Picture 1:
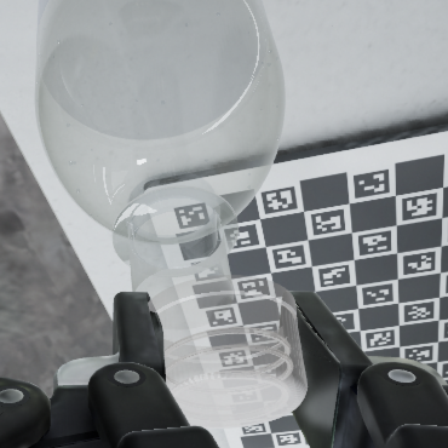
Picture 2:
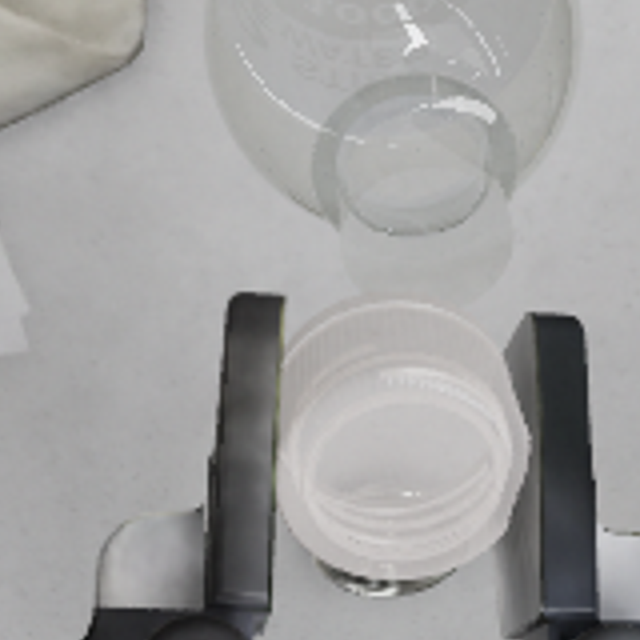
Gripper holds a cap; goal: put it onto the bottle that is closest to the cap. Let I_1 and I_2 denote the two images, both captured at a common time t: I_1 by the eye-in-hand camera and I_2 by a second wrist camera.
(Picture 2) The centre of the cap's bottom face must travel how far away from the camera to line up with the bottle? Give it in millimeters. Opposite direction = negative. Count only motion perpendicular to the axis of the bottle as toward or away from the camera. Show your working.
Picture 2: leading end at (390, 399), bottle at (416, 175)
Picture 1: leading end at (218, 313), bottle at (175, 240)
Let g be the gap along the axis, d the offset away from picture 2's camera, and s the offset to the right in picture 2
s ≈ -7.4 mm
In picture 2 it looks 27.7 mm out along the axis: 0.49 g + 0.87 d + 0.04 s = 27.7
In picture 1 it looks 15.9 mm out along the axis: 0.73 g - 0.68 d + 0.04 s = 15.9
Solving: g = 34.2 mm, d = 12.9 mm
So: -12.9
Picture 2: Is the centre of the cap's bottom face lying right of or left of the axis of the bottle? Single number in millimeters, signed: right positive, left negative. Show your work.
Leading end at (390, 399), bottle at (416, 175)
Gap along the axis ≈ 34.2 mm
Pushed straight on, it lands at (376, 254)
Its miss has a component of 49.1 px left
Scale that way ≈ 6.67 px/mm
Offset = 49.1 / 6.67 = 7.4 mm
So: -7.4
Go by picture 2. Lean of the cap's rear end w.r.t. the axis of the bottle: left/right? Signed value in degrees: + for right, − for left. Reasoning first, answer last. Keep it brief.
Leading end at (390, 399)
10 mm back along its center line: (397, 440)
If it were straight, that would be at (394, 452)
The difference has a component of 3.9 px right
At about 8.26 px/mm, that's 3.9 / 8.26 = 0.5 mm
Its rear end leans asin(0.5 / 10) = 3° that way, so its leading end points left
So: 3
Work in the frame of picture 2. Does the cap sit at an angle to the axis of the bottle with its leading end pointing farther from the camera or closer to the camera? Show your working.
If it were straight, the cap would be seen about 41° from end-on
It's seen about 30° from end-on
Its rear end leans 41 - 30 = 11° closer to the camera, so its leading end points farther from the camera
So: farther
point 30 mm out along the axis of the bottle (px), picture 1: (188, 338)
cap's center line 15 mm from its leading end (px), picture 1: (225, 381)
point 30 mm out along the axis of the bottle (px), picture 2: (435, 293)
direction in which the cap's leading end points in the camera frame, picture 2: [-0.09, -0.37, 0.92]
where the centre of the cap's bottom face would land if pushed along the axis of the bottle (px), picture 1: (199, 198)
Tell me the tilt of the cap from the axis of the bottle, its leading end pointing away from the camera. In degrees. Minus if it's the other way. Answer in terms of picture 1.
-10
